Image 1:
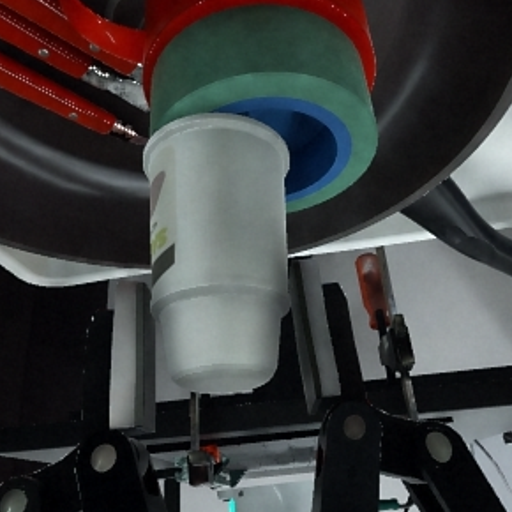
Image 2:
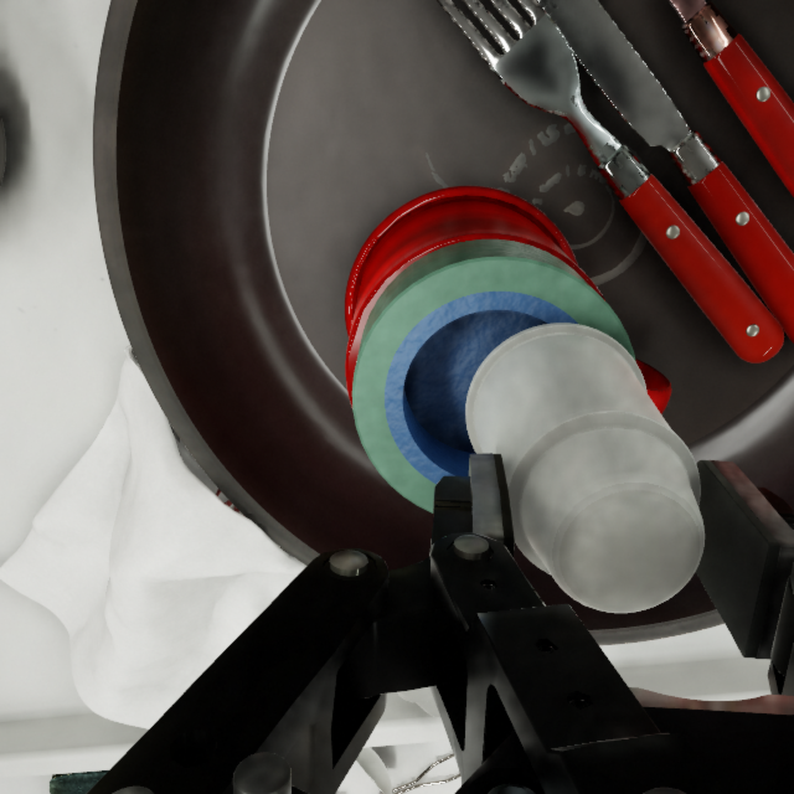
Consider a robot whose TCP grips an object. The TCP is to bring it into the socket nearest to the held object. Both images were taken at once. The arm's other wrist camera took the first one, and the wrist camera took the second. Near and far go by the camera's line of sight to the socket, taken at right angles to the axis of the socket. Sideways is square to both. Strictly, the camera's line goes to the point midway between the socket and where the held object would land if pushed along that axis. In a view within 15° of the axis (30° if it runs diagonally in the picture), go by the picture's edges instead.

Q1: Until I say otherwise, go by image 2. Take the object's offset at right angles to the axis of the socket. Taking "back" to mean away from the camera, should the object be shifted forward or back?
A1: forward

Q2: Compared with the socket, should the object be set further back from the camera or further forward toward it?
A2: Further forward

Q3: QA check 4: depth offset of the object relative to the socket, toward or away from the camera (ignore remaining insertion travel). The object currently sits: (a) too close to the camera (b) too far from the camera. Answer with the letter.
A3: b

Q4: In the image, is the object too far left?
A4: No

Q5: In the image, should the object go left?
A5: Yes

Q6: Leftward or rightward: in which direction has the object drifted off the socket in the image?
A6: Rightward
